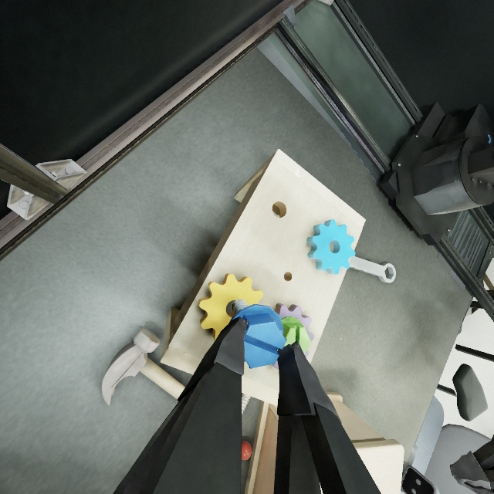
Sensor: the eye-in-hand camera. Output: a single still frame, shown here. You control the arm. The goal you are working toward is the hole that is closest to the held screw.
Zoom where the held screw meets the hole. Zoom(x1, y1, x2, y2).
zoom(190, 260, 290, 360)
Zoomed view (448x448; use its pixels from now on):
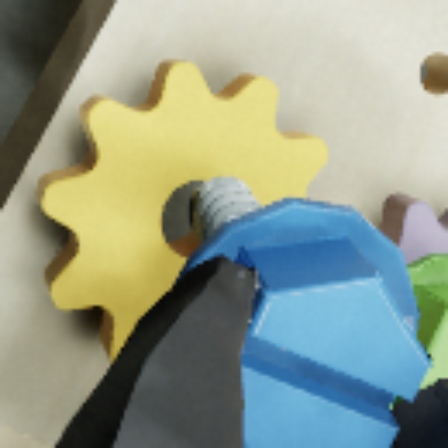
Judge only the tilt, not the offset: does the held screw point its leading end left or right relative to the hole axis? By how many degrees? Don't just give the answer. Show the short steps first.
Leading end at [218, 206]
50 mm back along its center line: [306, 353]
If it were straight, that would be at [343, 291]
The difference has a component of 35.4 px left
At about 7.44 px/mm, that's 35.4 / 7.44 = 4.8 mm
Its tail end leans asin(4.8 / 50) = 6° that way, so its leading end points right
So: 6° right
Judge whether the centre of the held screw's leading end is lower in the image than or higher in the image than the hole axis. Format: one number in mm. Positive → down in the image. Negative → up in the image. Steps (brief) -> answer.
Leading end at [218, 206], hole at [197, 218]
Gap along the axis ≈ 1.6 mm
Pushed straight in, it lands at [215, 204]
Its miss has a component of 12.5 px up in the image
Scale that way ≈ 5.82 px/mm
Offset = 12.5 / 5.82 = 2.1 mm
So: -2.1
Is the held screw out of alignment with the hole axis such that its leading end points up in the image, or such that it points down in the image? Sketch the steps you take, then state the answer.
Leading end at [218, 206]
50 mm back along its center line: [306, 353]
If it were straight, that would be at [343, 291]
The difference has a component of 59.9 px down in the image
At about 8.37 px/mm, that's 59.9 / 8.37 = 7.2 mm
Its tail end leans asin(7.2 / 50) = 8° that way, so its leading end points up in the image
So: Up
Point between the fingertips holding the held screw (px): [326, 331]
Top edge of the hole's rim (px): [198, 179]
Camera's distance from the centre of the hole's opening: 16.8 cm
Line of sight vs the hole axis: 21°
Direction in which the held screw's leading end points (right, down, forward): [-0.26, -0.08, 0.96]
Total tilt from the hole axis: 10°
